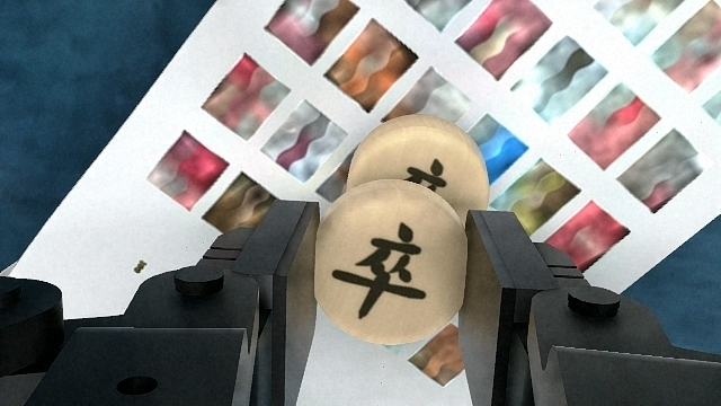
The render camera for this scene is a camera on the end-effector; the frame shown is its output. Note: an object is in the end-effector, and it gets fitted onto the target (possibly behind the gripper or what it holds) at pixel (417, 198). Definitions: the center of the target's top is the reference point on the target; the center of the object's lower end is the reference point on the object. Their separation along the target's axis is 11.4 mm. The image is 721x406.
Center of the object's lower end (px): [390, 251]
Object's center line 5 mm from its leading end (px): [390, 261]
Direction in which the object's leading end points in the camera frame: [0.04, -0.28, 0.96]
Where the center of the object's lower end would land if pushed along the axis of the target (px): [392, 219]
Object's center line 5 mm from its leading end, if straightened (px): [389, 266]

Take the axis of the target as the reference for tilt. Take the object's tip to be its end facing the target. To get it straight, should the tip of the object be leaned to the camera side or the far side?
Lean it 10° to the camera side.

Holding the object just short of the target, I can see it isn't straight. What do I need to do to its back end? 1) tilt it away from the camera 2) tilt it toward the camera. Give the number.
1

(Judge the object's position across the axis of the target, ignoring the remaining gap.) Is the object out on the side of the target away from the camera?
Yes

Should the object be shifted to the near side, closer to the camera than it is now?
Yes
